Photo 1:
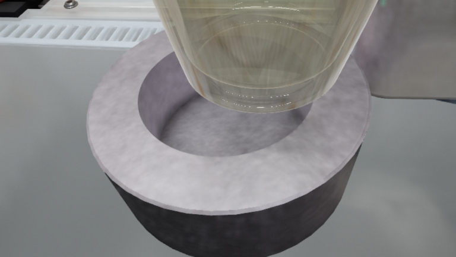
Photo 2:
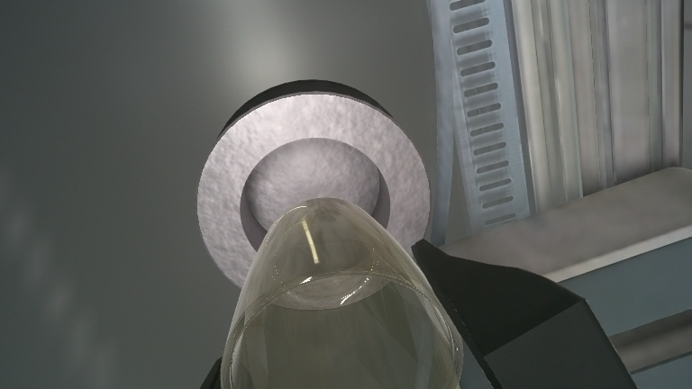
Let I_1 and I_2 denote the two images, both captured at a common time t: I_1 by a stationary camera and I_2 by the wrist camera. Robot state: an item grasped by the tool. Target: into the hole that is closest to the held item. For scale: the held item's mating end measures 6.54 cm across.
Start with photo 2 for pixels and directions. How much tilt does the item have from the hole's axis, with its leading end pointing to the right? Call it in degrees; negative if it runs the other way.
-1
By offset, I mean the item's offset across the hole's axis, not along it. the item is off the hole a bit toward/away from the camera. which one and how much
away, 14.7 mm
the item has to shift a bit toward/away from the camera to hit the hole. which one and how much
toward, 14.7 mm
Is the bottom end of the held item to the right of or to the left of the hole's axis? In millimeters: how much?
Right, 1.2 mm
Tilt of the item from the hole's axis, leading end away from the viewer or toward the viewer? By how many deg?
Toward, 1°
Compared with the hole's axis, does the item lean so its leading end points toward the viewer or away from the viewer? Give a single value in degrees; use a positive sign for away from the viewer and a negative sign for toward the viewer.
-1
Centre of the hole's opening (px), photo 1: [224, 85]
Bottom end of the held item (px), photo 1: [260, 60]
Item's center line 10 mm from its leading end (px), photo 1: [261, 36]
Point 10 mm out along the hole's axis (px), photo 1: [222, 65]
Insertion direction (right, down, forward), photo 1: [0.09, 0.65, 0.75]
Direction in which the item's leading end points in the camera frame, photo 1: [0.06, 0.66, 0.75]
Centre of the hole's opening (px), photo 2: [316, 211]
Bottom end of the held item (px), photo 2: [323, 252]
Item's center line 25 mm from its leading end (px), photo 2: [328, 281]
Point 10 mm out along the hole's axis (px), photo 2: [317, 219]
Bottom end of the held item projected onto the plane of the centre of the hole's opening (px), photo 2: [322, 239]
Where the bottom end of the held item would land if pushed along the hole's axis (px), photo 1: [261, 89]
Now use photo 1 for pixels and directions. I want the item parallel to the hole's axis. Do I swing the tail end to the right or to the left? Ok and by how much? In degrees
Left, 1°
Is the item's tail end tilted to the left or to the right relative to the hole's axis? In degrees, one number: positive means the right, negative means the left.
1
